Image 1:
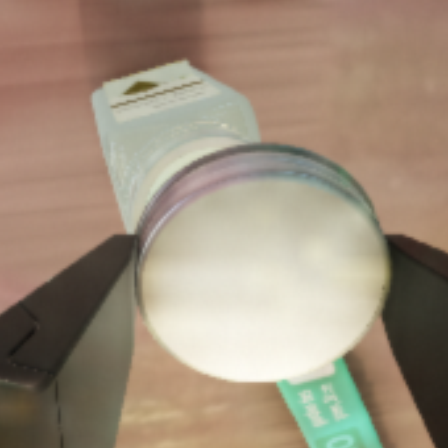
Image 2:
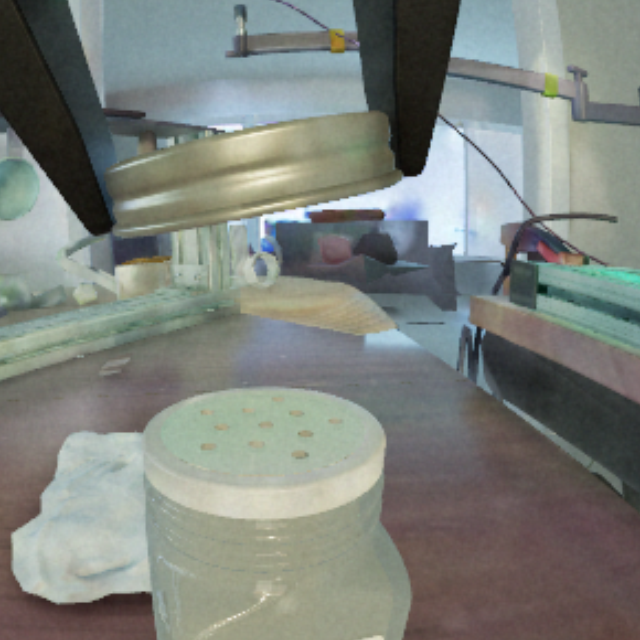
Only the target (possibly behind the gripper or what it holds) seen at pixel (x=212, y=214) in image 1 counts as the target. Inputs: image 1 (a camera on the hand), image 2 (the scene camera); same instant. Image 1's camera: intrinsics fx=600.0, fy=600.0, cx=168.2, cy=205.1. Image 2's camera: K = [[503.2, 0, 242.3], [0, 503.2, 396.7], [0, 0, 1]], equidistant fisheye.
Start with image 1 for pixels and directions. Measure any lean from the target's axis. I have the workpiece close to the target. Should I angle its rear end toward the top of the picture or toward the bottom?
Top
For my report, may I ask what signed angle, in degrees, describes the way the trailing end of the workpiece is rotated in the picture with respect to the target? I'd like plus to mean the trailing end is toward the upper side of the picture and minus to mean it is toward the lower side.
-7.8°
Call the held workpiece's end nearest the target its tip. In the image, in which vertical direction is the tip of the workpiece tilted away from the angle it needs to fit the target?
Up
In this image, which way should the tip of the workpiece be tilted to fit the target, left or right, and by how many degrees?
Left, 10.4 degrees
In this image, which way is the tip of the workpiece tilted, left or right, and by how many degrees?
Right, 10.4 degrees
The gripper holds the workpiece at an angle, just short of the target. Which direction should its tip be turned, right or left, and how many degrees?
Left, 10.4 degrees
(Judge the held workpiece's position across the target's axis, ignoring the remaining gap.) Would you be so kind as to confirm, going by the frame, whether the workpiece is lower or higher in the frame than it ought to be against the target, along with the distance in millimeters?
Higher, 5.0 mm
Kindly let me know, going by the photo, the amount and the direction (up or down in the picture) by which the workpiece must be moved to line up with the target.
Down, 5.0 mm
